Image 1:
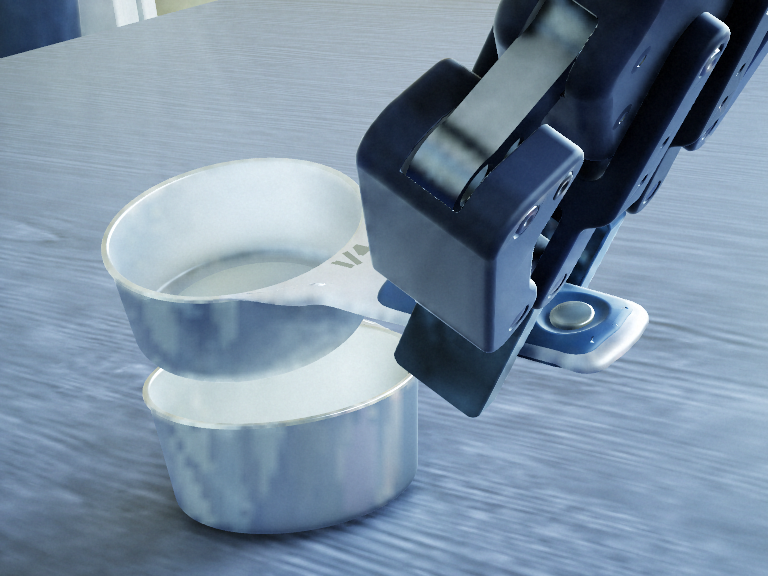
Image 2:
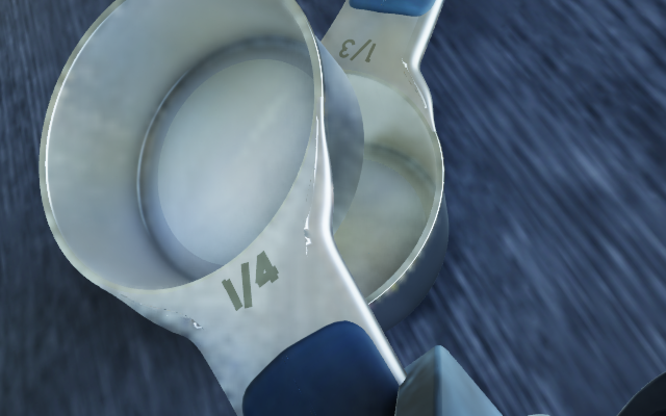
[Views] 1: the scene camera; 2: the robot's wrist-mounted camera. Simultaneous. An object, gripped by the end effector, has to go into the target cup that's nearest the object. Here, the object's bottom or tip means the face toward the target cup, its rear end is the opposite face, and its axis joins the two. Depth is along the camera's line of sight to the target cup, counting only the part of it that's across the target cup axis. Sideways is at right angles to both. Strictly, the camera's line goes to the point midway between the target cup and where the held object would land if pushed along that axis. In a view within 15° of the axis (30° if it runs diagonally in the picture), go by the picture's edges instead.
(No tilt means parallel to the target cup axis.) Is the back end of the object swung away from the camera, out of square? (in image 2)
No
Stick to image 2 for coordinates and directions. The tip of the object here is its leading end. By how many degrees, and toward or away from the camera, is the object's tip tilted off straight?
6 degrees, away from the camera.
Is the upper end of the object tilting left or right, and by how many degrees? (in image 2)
Left, 13 degrees
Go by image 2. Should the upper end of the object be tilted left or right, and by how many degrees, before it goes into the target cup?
Right, 13 degrees
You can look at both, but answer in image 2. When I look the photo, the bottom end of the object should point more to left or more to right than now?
left
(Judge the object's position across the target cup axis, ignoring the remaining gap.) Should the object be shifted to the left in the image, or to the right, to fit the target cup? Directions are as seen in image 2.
It should be shifted to the right.
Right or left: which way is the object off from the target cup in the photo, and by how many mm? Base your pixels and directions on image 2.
Left, 5 mm
